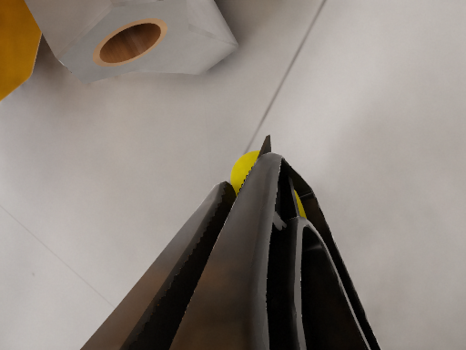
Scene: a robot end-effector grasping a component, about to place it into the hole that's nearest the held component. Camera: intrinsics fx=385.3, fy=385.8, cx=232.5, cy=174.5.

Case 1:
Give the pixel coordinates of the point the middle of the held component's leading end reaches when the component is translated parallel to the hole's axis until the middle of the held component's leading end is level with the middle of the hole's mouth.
(175, 22)
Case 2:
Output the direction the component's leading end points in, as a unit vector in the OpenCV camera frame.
[-0.39, -0.92, 0.03]
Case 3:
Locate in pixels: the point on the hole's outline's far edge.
(139, 54)
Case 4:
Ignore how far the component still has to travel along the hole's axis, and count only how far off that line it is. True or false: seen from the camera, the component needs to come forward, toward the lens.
True
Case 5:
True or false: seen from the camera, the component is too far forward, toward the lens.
False
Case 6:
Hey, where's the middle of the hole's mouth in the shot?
(131, 44)
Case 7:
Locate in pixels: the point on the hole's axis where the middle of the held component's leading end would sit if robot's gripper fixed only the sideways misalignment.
(203, 176)
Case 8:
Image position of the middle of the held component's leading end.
(247, 152)
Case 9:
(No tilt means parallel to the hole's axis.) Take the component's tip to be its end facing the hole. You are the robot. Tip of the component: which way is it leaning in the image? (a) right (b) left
a
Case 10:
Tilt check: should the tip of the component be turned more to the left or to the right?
left
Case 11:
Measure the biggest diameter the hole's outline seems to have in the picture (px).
67 px
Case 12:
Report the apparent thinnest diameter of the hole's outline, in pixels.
29 px
